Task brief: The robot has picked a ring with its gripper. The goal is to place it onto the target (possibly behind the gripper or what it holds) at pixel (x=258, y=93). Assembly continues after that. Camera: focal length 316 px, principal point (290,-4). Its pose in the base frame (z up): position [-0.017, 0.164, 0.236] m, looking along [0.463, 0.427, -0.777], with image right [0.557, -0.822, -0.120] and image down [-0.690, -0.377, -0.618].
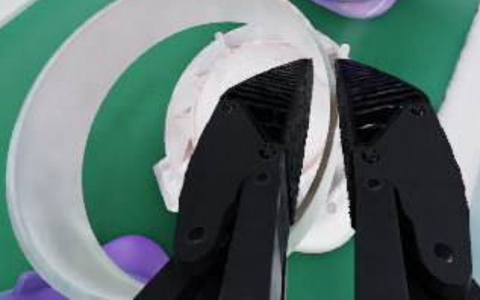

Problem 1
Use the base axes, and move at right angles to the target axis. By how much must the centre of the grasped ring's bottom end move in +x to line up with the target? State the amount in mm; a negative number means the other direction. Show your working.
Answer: Move right ≈ 19.3 mm, along [0.56, -0.83, 0.00]
Move down in the image ≈ -23.0 mm, along [-0.83, -0.56, 0.00]
x: 19.3 × 0.56 + -23.0 × -0.83 = 29.9 mm
Final answer: 29.9
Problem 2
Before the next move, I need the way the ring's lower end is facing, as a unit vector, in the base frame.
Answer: [0.00, 0.09, -1.00]
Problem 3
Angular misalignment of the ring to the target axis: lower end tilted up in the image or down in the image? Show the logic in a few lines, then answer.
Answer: Lower end at (210,127)
30 mm back along its center line: (193,109)
If it were straight, that would be at (188,106)
The difference has a component of 3.6 px down in the image
At about 2.4 px/mm, that's 3.6 / 2.4 = 1.5 mm
Its upper end leans asin(1.5 / 30) = 3° that way, so its lower end points up in the image
Final answer: up
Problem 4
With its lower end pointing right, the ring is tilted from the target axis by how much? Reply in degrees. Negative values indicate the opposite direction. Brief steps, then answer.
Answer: Lower end at (210,127)
30 mm back along its center line: (193,109)
If it were straight, that would be at (188,106)
The difference has a component of 5.4 px right
At about 2.27 px/mm, that's 5.4 / 2.27 = 2.4 mm
Its upper end leans asin(2.4 / 30) = 5° that way, so its lower end points left
Final answer: -5
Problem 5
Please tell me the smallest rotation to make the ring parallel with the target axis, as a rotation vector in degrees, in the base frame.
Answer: [-5, 0, 0]
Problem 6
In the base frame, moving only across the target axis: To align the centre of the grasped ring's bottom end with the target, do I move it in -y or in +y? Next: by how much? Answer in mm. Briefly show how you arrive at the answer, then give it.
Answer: Move right ≈ 19.3 mm, along [0.56, -0.83, 0.00]
Move down in the image ≈ -23.0 mm, along [-0.83, -0.56, 0.00]
y: 19.3 × -0.83 + -23.0 × -0.56 = -3.1 mm
Final answer: -y, 3.1 mm
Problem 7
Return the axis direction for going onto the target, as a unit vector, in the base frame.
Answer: [0.00, 0.00, -1.00]
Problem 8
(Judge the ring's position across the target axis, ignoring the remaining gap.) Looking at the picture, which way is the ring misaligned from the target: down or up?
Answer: Down
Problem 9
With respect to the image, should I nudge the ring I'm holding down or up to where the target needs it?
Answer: up
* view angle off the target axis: 25°
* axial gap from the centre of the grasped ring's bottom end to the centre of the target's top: 16.7 mm
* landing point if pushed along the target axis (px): (220,136)
